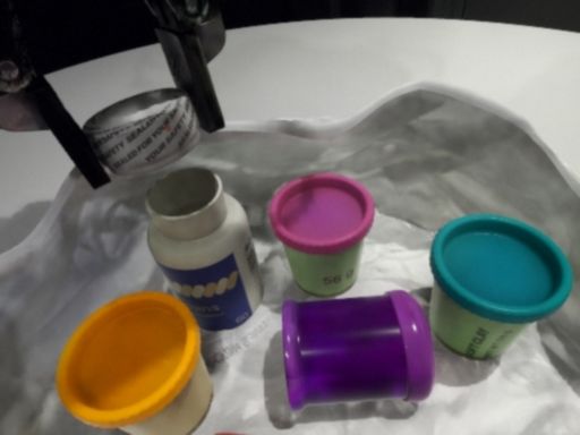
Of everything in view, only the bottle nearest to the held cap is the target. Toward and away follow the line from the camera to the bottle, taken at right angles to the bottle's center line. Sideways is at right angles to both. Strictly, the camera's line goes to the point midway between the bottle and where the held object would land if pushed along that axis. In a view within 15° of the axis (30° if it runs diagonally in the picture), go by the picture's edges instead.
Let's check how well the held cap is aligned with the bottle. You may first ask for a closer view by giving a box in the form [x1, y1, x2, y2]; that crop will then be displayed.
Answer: [60, 90, 240, 270]
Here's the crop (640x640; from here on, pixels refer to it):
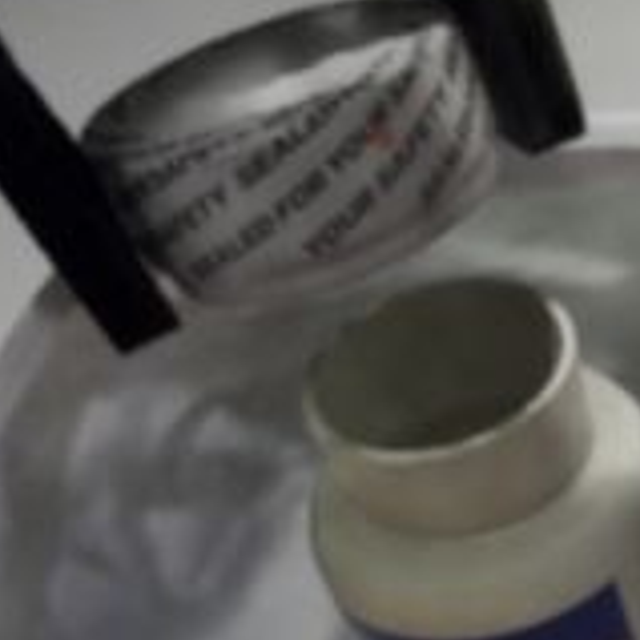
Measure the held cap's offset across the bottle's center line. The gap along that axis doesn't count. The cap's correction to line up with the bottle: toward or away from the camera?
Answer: Toward
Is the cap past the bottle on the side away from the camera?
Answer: Yes
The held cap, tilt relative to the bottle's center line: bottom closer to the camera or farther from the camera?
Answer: closer
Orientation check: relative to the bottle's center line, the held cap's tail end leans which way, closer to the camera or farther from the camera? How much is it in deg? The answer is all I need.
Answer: farther, 9°
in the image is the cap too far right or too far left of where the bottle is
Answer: too far left
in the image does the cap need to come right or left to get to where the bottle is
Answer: right
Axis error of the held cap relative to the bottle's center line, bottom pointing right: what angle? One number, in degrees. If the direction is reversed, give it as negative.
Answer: 3
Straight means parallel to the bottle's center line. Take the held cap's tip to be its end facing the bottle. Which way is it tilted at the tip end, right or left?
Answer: right
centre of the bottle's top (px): (437, 361)
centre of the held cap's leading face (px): (339, 215)
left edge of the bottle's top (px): (300, 411)
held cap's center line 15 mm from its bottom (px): (276, 89)
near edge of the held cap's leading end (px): (362, 281)
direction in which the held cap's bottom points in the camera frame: [0.22, 0.77, 0.60]
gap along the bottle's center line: 19 mm
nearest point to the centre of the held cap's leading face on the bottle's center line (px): (384, 227)
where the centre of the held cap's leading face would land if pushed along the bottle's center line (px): (395, 347)
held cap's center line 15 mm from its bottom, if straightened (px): (288, 95)
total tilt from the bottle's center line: 10°
